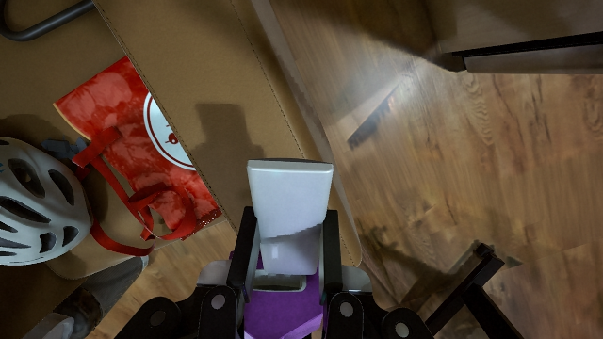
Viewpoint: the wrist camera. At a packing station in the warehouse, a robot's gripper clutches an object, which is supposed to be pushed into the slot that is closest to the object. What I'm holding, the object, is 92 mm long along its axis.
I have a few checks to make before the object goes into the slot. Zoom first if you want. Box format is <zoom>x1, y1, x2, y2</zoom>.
<zoom>170, 109, 400, 339</zoom>
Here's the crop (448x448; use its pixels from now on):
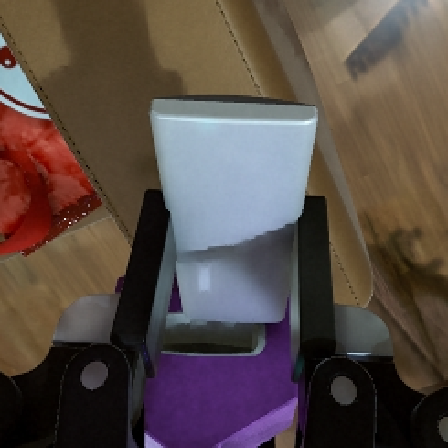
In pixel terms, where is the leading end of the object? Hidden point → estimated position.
(234, 311)
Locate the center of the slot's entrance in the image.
(200, 333)
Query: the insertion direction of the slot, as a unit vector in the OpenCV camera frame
[-0.02, 0.70, 0.71]
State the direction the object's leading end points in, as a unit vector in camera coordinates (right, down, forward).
[-0.03, 0.70, 0.71]
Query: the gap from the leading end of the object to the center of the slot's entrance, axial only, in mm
5 mm
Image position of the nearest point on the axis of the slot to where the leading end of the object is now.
(199, 326)
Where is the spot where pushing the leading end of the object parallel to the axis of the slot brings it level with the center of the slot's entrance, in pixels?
(234, 318)
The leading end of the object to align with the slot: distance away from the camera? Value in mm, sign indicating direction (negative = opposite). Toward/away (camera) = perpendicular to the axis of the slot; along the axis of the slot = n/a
-3
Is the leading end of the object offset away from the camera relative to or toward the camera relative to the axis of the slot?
Away
